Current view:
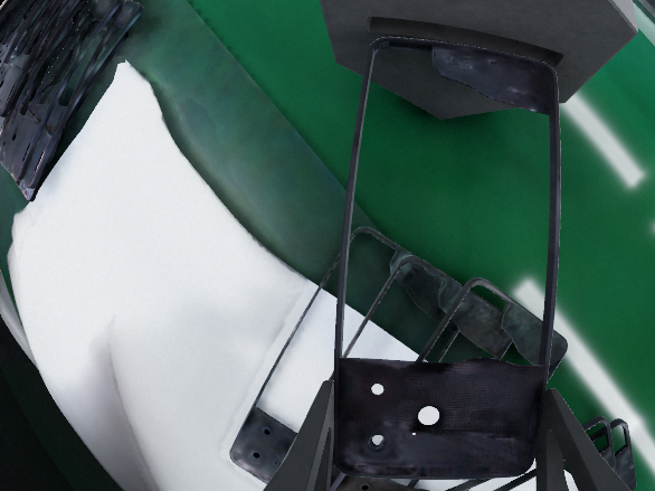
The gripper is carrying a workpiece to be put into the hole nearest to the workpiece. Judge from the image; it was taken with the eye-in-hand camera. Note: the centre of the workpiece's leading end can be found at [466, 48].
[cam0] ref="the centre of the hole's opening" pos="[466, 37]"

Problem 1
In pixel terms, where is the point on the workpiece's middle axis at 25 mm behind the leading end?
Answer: [464, 97]
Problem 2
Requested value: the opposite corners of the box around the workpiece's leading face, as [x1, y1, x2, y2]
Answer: [378, 34, 550, 69]
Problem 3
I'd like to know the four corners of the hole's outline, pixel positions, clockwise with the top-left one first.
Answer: [366, 16], [565, 54], [555, 67], [367, 31]
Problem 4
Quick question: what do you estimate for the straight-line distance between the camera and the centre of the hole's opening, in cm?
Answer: 15.9 cm
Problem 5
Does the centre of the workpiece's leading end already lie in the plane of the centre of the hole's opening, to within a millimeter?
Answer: No
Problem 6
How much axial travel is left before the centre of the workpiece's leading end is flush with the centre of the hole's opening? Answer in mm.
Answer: 5.2 mm
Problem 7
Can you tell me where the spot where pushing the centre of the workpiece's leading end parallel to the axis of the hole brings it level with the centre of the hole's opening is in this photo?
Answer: [467, 39]
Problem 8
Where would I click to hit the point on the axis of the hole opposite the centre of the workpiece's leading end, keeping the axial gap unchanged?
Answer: [465, 46]
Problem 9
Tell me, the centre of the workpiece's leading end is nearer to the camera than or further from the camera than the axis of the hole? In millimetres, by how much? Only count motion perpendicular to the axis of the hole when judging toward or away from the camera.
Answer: 1.5 mm further
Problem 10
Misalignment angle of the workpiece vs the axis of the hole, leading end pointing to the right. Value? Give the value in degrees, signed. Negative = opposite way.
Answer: -3
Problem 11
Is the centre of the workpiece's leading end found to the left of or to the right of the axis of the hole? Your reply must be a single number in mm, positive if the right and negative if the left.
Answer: 0.3
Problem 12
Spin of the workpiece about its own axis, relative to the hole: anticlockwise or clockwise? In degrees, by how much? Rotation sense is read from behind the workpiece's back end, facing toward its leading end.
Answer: 1° clockwise
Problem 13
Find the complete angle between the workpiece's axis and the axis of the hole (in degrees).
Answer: 3
